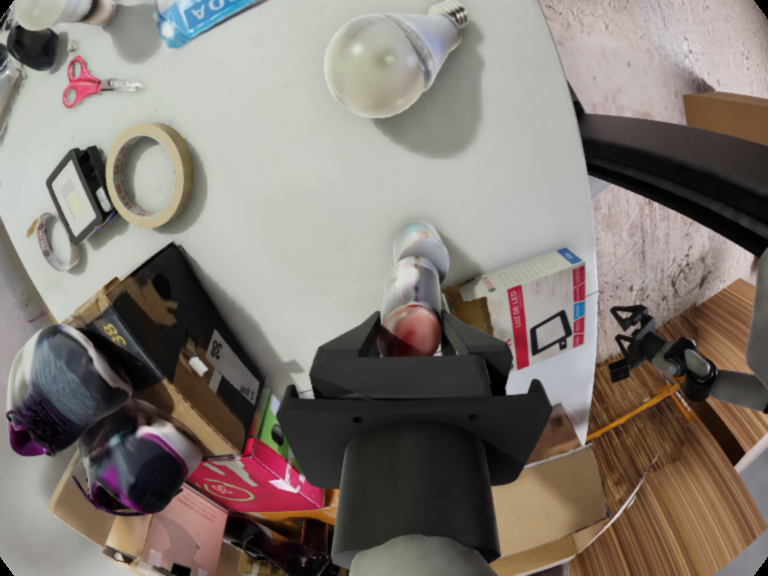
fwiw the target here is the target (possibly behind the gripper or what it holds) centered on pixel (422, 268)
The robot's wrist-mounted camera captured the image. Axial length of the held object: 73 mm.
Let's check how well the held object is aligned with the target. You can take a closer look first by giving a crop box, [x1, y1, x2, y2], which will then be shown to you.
[330, 210, 490, 370]
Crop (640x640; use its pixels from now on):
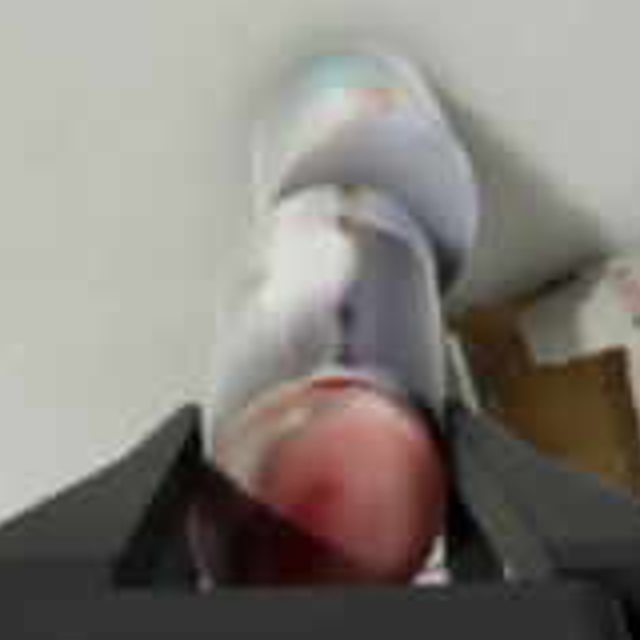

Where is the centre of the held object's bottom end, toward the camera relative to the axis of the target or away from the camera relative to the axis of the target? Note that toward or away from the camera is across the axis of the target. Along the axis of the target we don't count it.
Away

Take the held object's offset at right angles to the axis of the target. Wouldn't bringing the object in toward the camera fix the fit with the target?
Yes

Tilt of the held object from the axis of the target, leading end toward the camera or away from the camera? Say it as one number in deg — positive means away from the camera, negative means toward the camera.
3

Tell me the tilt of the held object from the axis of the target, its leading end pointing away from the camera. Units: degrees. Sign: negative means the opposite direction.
3

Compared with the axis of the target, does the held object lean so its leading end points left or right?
Right

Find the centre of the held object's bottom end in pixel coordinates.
(325, 305)

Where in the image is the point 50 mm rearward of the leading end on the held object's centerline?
(326, 454)

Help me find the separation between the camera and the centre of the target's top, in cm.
24.0 cm

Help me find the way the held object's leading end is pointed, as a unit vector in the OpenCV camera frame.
[0.07, -0.46, 0.88]

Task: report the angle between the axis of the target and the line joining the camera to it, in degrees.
27°

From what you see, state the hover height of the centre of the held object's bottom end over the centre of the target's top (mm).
3 mm

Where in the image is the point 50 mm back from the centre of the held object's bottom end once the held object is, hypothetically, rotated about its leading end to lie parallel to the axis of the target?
(359, 461)

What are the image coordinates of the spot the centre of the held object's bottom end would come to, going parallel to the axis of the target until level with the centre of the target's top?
(324, 297)
